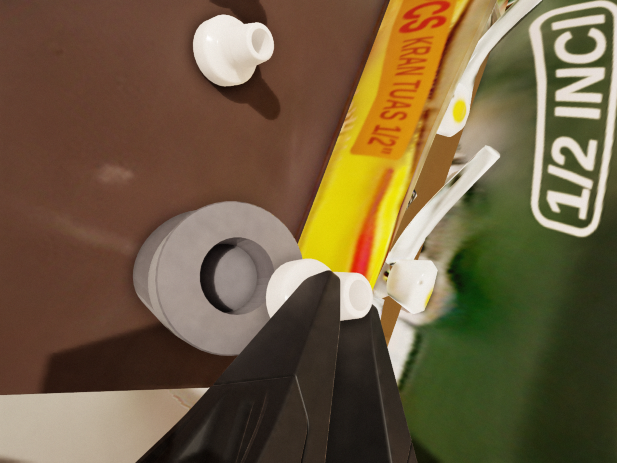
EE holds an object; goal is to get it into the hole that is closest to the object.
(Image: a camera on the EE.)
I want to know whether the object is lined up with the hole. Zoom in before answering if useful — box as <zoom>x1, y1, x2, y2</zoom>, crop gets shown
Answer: <zoom>120, 190, 350, 420</zoom>
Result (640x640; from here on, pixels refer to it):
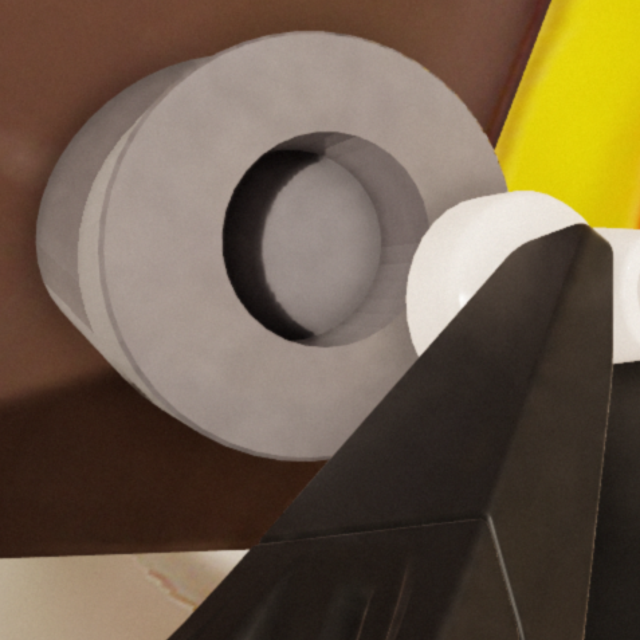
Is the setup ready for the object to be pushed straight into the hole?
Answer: No. Swing the object's back end 10° towards the camera, pivoting on its leading end. Move the object 8.6 mm up in the image and 16.0 mm towards the camera. Then slide it straight in.
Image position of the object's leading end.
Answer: (489, 299)
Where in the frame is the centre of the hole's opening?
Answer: (331, 237)
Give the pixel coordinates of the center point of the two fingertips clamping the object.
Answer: (600, 277)
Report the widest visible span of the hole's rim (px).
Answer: 216
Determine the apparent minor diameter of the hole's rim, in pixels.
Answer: 206
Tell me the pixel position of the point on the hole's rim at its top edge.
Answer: (329, 131)
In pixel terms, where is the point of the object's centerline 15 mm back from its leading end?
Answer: (574, 296)
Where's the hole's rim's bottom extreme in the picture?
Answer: (334, 347)
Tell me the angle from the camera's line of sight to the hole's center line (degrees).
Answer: 19
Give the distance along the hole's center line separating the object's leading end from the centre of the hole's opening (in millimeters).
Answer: 10.2
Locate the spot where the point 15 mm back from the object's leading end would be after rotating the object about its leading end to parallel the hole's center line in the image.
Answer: (555, 300)
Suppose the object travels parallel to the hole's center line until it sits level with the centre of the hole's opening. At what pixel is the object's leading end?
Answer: (452, 299)
